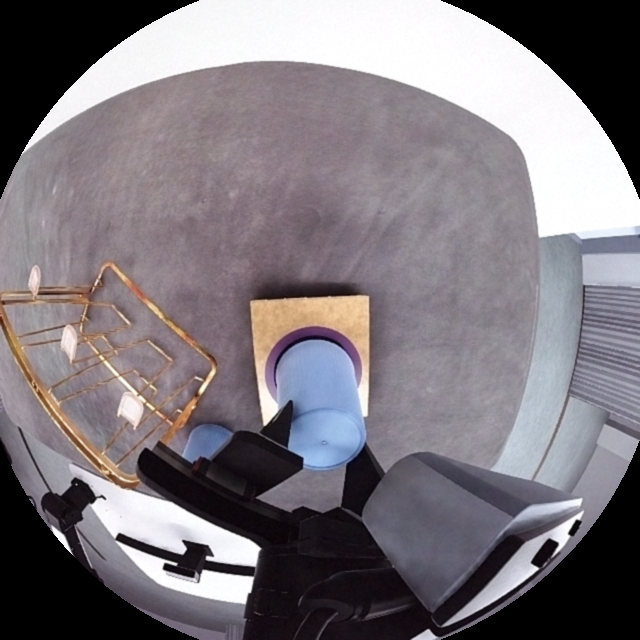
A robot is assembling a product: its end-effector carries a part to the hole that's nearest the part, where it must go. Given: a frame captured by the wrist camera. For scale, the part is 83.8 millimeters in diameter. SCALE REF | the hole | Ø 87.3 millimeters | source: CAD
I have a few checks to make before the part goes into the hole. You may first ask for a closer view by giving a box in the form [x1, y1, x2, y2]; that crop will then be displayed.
[190, 280, 390, 480]
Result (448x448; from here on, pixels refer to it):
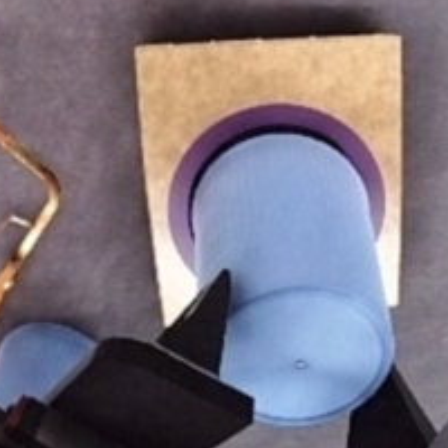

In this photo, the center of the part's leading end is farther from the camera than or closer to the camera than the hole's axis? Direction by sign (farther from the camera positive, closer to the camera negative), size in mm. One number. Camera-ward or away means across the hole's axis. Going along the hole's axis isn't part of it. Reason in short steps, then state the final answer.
Leading end at [280, 217], hole at [278, 213]
Gap along the axis ≈ 3.9 mm
Pushed straight in, it lands at [280, 215]
Its miss has a component of 2.0 px farther from the camera
Scale that way ≈ 1.93 px/mm
Offset = 2.0 / 1.93 = 1.0 mm
=> +1.0

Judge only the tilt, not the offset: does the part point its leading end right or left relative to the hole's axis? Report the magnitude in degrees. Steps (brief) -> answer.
Leading end at [280, 217]
50 mm back along its center line: [287, 270]
If it were straight, that would be at [295, 262]
The difference has a component of 9.5 px left
At about 2.59 px/mm, that's 9.5 / 2.59 = 3.7 mm
Its back end leans asin(3.7 / 50) = 4° that way, so its leading end points right
=> 4° right

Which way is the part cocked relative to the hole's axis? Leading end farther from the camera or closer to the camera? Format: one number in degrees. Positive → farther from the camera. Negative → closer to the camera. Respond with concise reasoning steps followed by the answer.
Leading end at [280, 217]
50 mm back along its center line: [287, 270]
If it were straight, that would be at [295, 262]
The difference has a component of 6.0 px farther from the camera
At about 2.27 px/mm, that's 6.0 / 2.27 = 2.6 mm
Its back end leans asin(2.6 / 50) = 3° that way, so its leading end points closer to the camera
=> -3

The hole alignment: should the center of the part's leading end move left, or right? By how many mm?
0.4 mm left

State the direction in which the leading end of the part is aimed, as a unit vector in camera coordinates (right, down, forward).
[-0.07, -0.19, 0.98]

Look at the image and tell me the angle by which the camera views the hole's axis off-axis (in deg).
21
